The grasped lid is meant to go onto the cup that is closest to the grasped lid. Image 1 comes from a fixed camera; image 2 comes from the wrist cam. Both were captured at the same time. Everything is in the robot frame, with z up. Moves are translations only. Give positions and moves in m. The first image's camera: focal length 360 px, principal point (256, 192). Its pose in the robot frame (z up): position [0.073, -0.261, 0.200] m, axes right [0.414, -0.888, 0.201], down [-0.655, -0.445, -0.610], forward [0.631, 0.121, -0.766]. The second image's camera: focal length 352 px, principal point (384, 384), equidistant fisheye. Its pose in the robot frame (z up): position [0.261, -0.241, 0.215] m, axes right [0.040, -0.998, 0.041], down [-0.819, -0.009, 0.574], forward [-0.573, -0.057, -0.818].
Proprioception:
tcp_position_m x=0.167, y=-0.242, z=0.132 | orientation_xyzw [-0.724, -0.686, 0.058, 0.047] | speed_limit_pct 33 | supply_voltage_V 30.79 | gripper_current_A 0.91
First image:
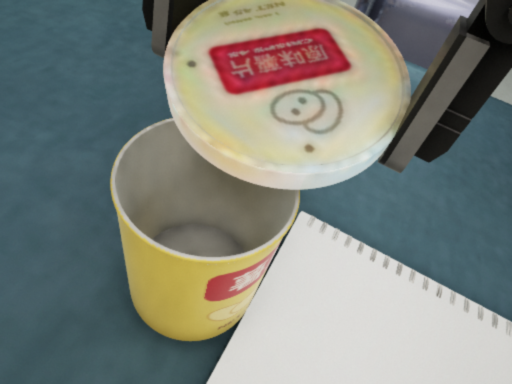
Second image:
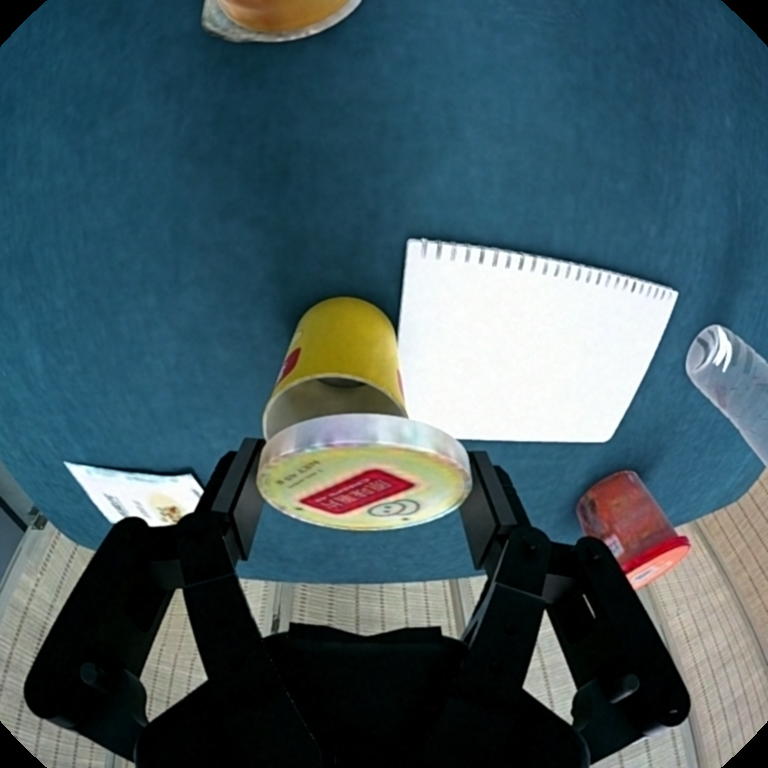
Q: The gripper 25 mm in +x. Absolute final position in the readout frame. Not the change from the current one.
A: x=0.192, y=-0.242, z=0.132
